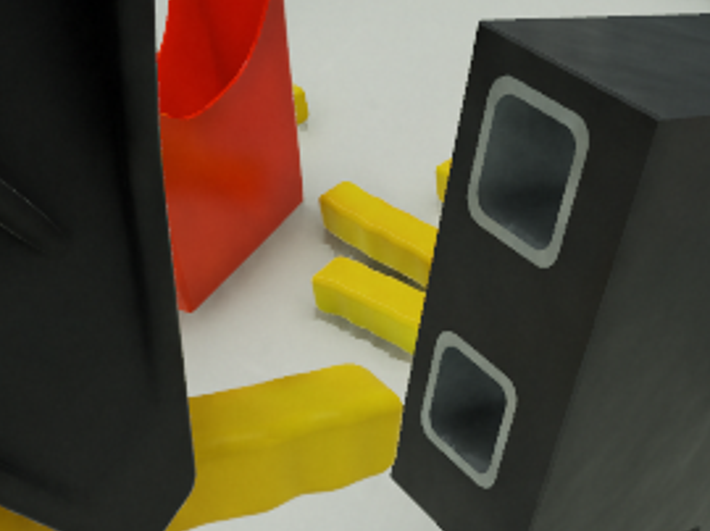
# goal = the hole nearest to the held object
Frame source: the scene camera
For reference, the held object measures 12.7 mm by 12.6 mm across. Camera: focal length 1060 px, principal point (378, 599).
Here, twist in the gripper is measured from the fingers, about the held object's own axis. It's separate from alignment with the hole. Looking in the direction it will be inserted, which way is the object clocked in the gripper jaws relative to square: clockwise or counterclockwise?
Clockwise
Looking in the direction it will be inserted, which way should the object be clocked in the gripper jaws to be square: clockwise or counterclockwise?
Counterclockwise
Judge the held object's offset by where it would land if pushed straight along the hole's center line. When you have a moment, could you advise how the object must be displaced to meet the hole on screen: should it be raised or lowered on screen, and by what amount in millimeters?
Lowered, 2.1 mm
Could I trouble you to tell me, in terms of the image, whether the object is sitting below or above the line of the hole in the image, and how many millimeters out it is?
Above, 2.1 mm
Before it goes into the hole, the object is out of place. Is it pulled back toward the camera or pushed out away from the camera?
Pulled back
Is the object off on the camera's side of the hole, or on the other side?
the camera's side
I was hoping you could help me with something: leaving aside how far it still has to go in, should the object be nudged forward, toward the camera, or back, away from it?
back
